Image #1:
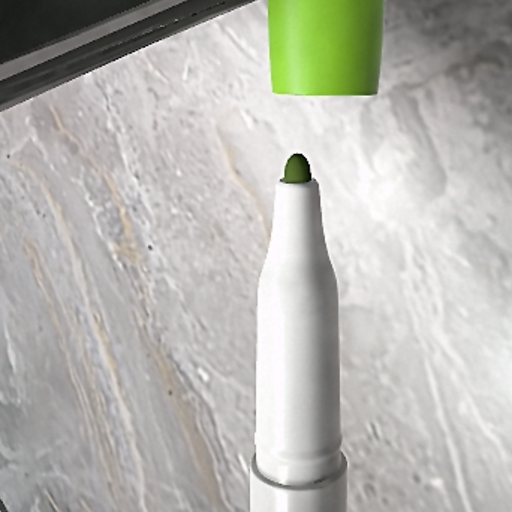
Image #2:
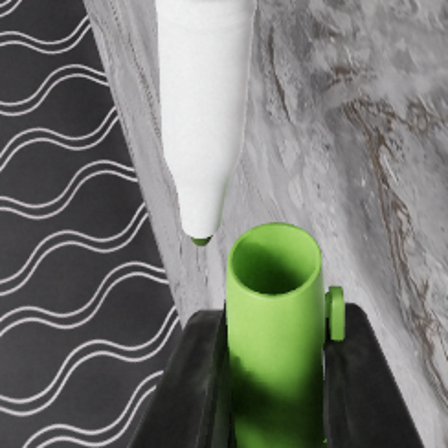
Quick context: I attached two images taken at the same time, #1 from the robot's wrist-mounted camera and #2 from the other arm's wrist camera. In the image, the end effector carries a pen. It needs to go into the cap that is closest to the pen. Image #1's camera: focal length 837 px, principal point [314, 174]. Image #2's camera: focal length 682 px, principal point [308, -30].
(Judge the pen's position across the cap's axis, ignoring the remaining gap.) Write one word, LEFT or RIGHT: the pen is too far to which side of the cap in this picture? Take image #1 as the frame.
LEFT
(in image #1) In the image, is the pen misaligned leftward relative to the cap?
Yes
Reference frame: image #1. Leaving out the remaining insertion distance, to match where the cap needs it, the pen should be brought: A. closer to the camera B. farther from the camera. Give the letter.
B
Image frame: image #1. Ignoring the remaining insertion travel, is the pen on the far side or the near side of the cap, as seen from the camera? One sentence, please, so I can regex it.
It is on the near side.
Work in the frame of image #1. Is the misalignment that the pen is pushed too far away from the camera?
No
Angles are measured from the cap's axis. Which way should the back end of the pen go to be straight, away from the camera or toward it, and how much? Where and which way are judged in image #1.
Toward the camera, 5 degrees.
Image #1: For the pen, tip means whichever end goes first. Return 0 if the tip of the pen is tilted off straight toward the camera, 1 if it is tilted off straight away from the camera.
0
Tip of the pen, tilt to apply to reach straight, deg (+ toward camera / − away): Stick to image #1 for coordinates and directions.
-5°
